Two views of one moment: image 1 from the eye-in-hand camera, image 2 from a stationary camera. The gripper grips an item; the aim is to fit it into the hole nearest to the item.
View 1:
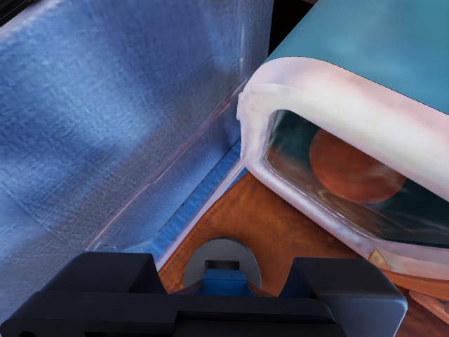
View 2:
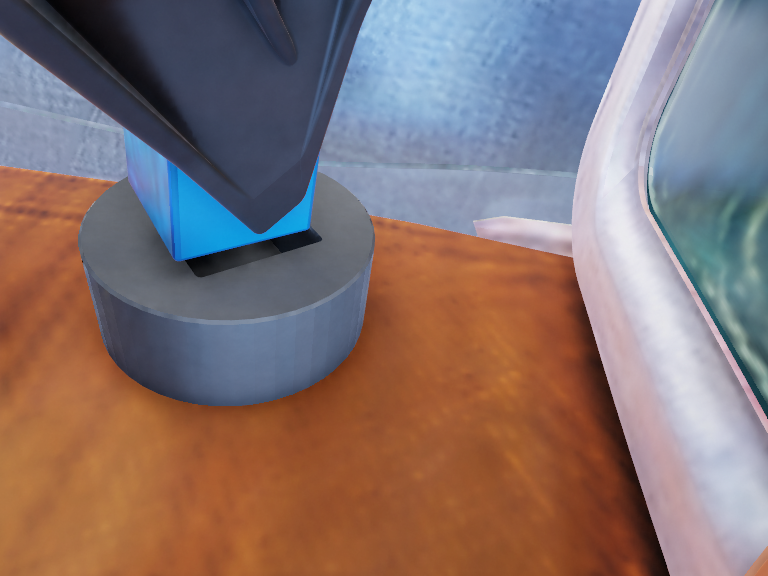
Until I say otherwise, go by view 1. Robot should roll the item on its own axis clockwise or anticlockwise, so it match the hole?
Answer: anticlockwise
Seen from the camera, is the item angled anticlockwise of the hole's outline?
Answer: No
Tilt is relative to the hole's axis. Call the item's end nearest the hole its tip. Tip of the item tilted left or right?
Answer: Left
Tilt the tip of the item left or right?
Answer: Right
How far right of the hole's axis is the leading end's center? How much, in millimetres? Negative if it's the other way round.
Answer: 4
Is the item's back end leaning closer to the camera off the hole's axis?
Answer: Yes
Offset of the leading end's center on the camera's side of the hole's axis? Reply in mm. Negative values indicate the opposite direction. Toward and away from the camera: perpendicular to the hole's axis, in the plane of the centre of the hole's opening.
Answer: -4
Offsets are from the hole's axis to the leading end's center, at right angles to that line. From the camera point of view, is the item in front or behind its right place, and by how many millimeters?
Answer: Behind, 4 mm
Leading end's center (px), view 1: (224, 290)
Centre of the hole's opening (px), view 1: (221, 280)
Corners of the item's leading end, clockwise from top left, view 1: (207, 268), (242, 270), (242, 313), (204, 311)
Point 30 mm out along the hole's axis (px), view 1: (217, 293)
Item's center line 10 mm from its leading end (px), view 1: (224, 294)
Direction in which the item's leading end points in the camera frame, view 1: [0.01, 0.29, 0.96]
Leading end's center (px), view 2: (219, 205)
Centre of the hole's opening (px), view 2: (234, 222)
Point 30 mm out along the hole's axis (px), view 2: (229, 97)
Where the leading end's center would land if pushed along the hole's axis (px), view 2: (220, 234)
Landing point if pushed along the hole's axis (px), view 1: (225, 286)
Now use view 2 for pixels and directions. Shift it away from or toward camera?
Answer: Away
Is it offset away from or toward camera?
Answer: Toward
